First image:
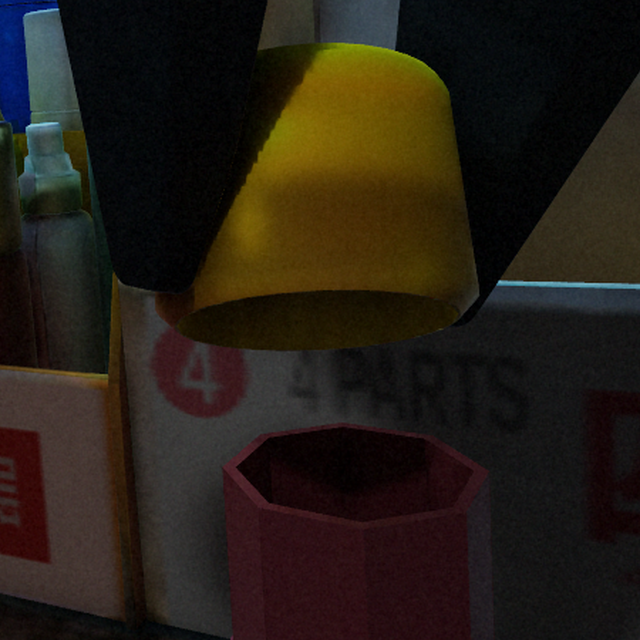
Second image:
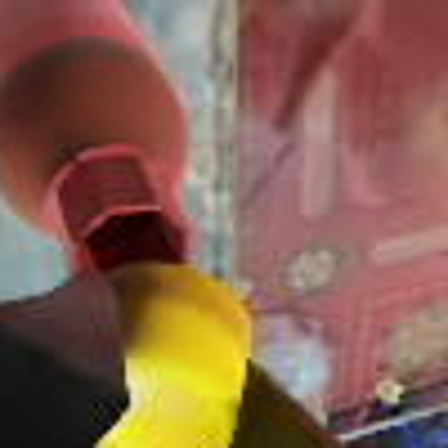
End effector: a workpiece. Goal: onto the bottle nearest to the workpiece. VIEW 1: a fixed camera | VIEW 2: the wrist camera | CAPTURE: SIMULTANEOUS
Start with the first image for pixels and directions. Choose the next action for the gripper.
Swing the workpiece's tail end 2 deg to the right and 28 deg toward the viewer, pivoting on its leading end. Move the workpiece 3.4 mm to the right and 2.9 mm away from the viewer. Then slide it straight on.
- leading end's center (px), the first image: (312, 324)
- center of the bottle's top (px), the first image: (351, 468)
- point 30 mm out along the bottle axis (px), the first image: (339, 207)
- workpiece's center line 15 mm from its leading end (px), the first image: (301, 195)
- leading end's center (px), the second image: (168, 314)
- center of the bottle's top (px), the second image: (131, 258)
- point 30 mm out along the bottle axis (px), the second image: (166, 347)
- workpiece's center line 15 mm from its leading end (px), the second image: (153, 372)
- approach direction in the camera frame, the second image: [-0.25, -0.56, 0.79]
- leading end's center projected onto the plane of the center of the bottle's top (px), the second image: (148, 264)
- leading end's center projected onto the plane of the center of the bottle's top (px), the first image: (320, 478)

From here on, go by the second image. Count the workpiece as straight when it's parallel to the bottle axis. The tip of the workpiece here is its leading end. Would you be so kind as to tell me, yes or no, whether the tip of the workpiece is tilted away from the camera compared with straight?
No

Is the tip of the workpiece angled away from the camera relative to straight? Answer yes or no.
no

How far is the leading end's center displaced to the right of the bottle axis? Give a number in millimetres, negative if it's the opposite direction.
2.9

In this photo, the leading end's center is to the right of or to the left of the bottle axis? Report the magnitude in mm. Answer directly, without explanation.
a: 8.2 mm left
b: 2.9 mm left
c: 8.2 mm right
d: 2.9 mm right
d
